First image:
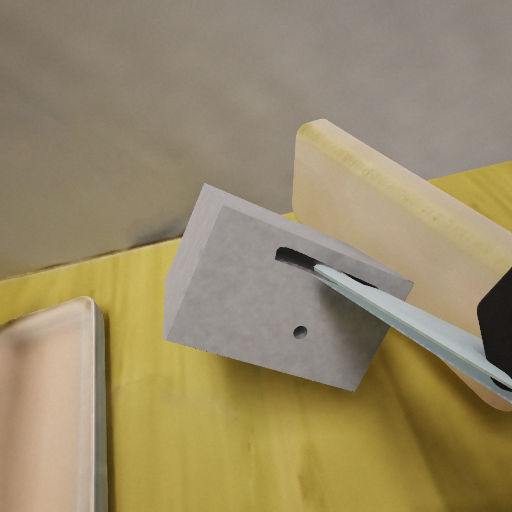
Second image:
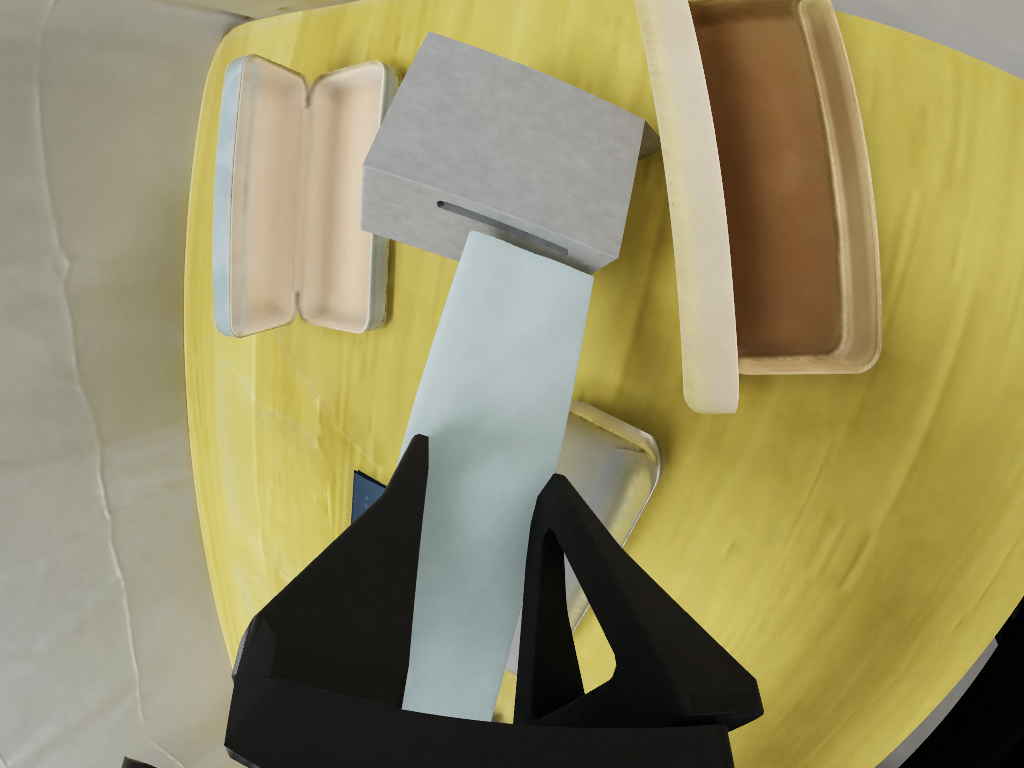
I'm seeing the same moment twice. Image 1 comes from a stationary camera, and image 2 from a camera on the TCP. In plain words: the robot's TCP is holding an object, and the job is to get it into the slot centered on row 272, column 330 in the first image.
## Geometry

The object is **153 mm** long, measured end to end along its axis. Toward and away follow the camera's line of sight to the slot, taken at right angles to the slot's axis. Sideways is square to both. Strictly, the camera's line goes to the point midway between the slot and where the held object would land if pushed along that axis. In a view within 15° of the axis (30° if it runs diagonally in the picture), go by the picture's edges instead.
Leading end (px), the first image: (362, 287)
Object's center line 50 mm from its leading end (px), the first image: (478, 350)
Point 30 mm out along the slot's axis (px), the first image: (372, 308)
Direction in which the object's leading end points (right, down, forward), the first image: [-0.25, -0.20, 0.95]
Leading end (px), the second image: (535, 254)
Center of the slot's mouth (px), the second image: (505, 226)
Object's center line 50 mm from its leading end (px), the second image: (496, 412)
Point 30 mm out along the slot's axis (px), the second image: (478, 317)
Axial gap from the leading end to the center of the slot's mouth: 5.2 mm
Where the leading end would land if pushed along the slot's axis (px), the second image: (539, 239)
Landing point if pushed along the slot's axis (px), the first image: (356, 282)
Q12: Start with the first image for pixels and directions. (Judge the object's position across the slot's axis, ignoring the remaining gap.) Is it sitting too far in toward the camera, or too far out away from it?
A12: Too far out away from it
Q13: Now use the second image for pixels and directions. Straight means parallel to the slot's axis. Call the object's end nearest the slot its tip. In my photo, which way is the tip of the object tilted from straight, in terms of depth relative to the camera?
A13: Away from the camera
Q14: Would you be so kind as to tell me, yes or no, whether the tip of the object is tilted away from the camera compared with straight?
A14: Yes
